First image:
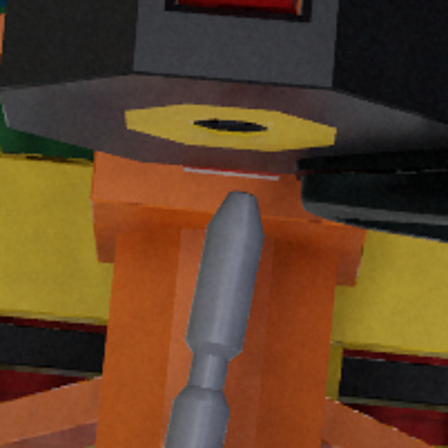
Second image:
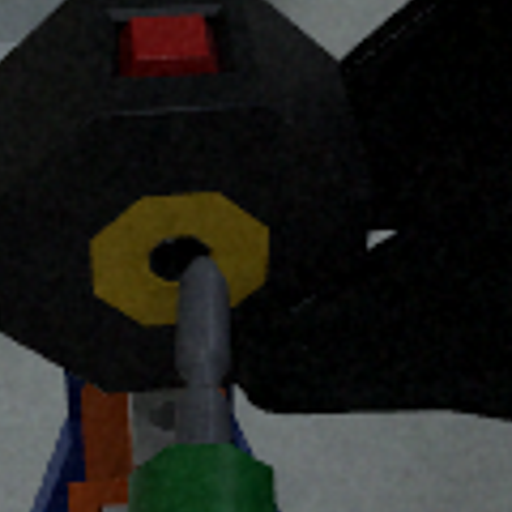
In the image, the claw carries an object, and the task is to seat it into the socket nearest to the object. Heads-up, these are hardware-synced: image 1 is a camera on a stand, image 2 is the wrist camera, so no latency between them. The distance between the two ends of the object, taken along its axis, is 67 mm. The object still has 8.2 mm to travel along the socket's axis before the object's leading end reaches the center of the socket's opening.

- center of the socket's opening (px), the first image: [231, 127]
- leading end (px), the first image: [243, 193]
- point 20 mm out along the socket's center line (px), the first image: [216, 314]
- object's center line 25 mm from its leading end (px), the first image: [196, 429]
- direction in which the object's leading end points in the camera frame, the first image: [0.18, -0.97, 0.14]
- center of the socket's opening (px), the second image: [180, 260]
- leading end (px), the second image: [202, 263]
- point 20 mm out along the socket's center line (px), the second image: [198, 377]
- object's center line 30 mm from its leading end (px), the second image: [203, 462]
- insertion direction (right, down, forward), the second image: [-0.14, -0.74, 0.65]
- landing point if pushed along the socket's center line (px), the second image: [195, 217]
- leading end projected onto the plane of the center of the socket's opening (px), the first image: [248, 115]
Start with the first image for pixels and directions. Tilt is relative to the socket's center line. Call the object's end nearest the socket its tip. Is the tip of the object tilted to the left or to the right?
The tip is tilted to the right.
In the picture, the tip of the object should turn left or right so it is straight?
left
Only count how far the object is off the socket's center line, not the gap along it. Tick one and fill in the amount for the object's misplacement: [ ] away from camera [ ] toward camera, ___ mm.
Toward camera, 7 mm
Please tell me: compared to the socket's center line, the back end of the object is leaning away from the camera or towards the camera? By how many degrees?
away, 1 degree
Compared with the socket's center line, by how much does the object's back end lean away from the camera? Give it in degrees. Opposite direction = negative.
1
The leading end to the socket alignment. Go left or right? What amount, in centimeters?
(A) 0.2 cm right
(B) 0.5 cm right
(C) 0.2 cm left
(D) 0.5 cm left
C
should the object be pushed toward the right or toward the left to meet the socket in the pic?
toward the left
